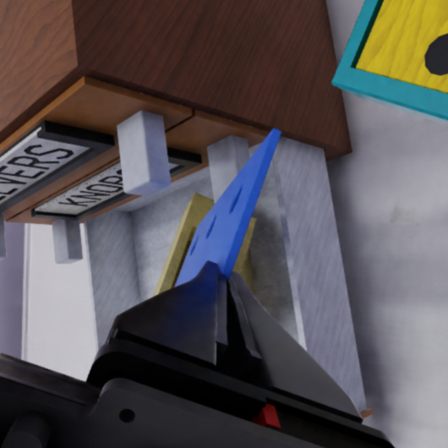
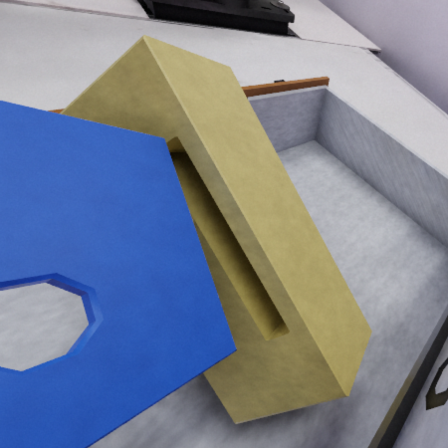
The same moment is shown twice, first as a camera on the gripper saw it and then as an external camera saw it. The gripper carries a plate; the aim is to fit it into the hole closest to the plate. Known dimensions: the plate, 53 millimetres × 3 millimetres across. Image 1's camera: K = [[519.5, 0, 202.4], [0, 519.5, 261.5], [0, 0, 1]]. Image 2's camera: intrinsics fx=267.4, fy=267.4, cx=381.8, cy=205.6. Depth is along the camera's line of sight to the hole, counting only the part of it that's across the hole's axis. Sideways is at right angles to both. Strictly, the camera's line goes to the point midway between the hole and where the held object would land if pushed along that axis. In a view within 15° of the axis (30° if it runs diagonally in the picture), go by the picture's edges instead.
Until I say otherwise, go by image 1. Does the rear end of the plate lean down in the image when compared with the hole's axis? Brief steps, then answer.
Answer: Leading end at [183, 268]
50 mm back along its center line: [199, 252]
If it were straight, that would be at [209, 233]
The difference has a component of 19.4 px down in the image
At about 1.88 px/mm, that's 19.4 / 1.88 = 10.3 mm
Its rear end leans asin(10.3 / 50) = 12° that way, so its leading end points up in the image
Answer: yes
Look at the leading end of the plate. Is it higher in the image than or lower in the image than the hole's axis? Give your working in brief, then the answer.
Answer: Leading end at [183, 268], hole at [185, 269]
Gap along the axis ≈ 8.3 mm
Pushed straight in, it lands at [180, 273]
Its miss has a component of 4.3 px down in the image
Scale that way ≈ 1.58 px/mm
Offset = 4.3 / 1.58 = 2.7 mm
Answer: lower
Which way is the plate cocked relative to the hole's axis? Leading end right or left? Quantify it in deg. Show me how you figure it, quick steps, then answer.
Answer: Leading end at [183, 268]
50 mm back along its center line: [199, 252]
If it were straight, that would be at [209, 233]
The difference has a component of 9.4 px left
At about 1.98 px/mm, that's 9.4 / 1.98 = 4.7 mm
Its rear end leans asin(4.7 / 50) = 5° that way, so its leading end points right
Answer: 5 degrees right
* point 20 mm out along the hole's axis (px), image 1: [194, 257]
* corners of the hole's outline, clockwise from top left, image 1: [192, 226], [206, 231], [177, 317], [162, 311]
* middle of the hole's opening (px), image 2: [224, 244]
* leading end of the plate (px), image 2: [195, 241]
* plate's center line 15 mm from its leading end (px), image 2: [116, 251]
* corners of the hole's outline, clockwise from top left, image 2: [154, 151], [176, 135], [290, 332], [266, 341]
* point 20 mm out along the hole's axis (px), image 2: [145, 281]
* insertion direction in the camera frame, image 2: [0.20, -0.22, 0.95]
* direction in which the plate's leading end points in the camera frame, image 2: [0.27, 0.00, 0.96]
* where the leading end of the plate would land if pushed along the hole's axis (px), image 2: [223, 230]
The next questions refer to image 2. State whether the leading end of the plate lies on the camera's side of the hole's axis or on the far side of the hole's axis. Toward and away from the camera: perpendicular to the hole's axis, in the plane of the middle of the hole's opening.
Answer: camera's side
